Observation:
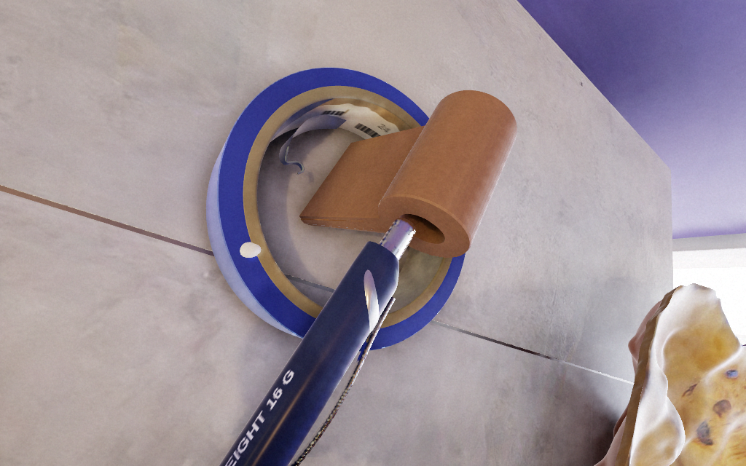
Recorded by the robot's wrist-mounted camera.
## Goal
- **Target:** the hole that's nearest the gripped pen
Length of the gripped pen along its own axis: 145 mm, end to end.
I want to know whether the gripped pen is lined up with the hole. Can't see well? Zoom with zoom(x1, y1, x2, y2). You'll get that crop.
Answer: zoom(290, 180, 520, 410)
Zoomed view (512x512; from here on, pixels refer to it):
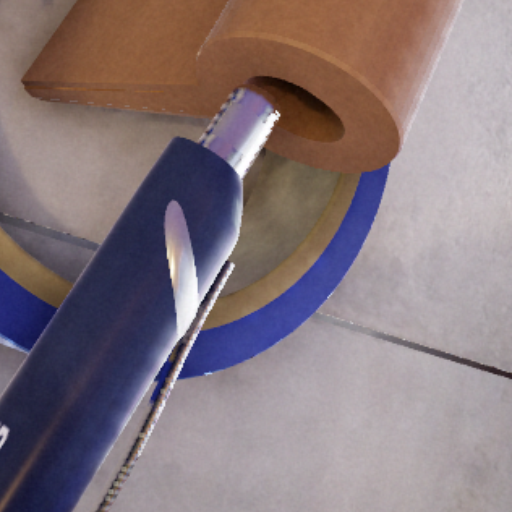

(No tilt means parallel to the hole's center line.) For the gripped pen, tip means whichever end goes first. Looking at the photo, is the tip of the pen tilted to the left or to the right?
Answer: To the right.

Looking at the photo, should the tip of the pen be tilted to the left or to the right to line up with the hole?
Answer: To the left.

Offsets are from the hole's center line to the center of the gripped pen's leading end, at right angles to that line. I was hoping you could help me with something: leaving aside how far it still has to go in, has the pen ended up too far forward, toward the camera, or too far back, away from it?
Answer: forward

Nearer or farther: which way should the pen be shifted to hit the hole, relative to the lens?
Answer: Farther

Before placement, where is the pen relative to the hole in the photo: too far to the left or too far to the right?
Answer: It's too far to the left.

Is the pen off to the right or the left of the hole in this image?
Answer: The left

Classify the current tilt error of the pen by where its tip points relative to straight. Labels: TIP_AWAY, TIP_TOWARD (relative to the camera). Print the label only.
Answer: TIP_TOWARD

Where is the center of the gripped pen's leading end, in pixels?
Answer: (262, 94)

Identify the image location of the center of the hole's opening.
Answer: (292, 110)

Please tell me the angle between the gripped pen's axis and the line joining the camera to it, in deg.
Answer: 68°

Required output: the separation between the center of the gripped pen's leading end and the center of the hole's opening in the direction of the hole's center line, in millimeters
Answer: 2 mm

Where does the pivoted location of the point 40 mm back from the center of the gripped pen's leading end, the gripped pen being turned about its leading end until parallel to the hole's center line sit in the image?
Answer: (81, 435)

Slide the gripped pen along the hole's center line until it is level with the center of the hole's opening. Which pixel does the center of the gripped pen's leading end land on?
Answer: (269, 81)

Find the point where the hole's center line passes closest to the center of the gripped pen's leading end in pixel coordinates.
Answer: (286, 123)
